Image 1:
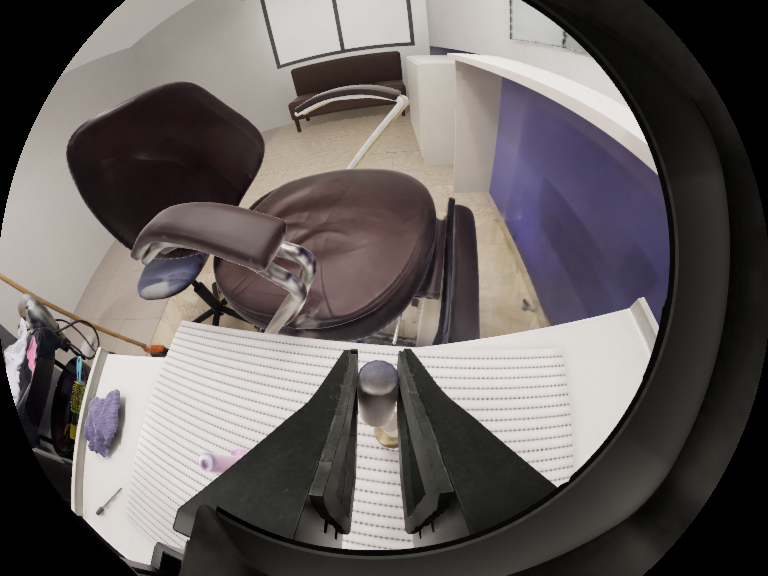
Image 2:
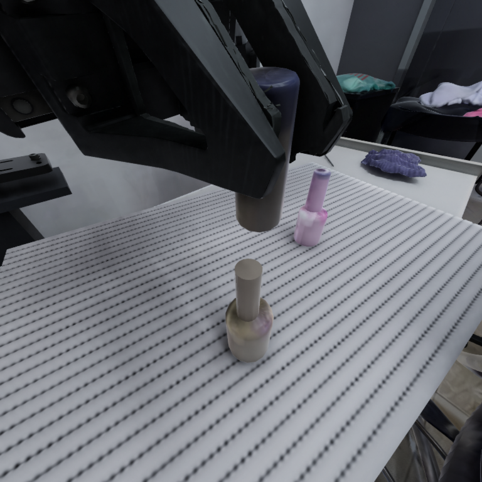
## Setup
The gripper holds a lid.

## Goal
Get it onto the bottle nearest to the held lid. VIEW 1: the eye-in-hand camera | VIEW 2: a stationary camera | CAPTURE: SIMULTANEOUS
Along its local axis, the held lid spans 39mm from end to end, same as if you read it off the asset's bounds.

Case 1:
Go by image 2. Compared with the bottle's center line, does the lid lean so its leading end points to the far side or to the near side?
far side

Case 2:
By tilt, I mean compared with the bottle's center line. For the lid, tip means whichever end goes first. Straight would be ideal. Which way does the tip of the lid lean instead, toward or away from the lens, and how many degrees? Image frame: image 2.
Away from the lens, 11°

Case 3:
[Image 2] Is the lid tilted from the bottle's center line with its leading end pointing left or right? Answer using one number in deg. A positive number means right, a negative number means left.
1

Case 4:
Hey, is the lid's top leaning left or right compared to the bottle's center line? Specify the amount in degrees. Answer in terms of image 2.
left, 1°

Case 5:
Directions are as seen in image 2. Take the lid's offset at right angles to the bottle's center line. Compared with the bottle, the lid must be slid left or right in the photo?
Left

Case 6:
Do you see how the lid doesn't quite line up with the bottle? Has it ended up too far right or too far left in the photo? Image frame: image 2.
It's ended up too far right.

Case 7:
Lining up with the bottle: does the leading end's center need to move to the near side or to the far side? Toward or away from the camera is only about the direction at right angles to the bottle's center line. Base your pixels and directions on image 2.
near side

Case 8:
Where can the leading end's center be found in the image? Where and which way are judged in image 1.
[376, 411]

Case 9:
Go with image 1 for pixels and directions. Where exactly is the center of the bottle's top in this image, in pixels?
[389, 421]

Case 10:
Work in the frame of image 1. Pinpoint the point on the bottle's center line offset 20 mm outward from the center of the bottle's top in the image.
[385, 415]

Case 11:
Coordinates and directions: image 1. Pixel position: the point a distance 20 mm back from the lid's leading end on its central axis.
[377, 396]

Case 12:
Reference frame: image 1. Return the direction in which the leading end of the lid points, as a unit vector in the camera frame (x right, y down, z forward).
[-0.03, 0.70, 0.71]

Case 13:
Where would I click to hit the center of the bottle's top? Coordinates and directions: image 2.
[248, 268]

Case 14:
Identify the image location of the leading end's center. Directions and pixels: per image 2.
[258, 216]

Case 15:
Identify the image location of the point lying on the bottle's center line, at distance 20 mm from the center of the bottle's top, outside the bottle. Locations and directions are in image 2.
[249, 231]

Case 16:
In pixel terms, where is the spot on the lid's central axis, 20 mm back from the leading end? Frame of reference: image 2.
[260, 163]

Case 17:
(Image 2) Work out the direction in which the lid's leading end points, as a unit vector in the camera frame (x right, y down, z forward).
[0.04, 0.62, 0.79]

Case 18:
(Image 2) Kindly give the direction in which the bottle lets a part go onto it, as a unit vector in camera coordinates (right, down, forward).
[0.01, 0.76, 0.66]

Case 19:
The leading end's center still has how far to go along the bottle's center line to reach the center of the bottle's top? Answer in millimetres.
25.1 mm

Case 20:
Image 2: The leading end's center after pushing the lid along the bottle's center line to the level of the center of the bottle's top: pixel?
[255, 265]

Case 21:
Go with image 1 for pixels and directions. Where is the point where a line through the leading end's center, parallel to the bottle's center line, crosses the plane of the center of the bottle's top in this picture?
[383, 420]

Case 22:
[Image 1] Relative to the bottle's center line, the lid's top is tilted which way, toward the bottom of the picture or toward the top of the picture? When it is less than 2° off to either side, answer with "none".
up

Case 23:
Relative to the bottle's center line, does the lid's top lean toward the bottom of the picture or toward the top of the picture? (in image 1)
up
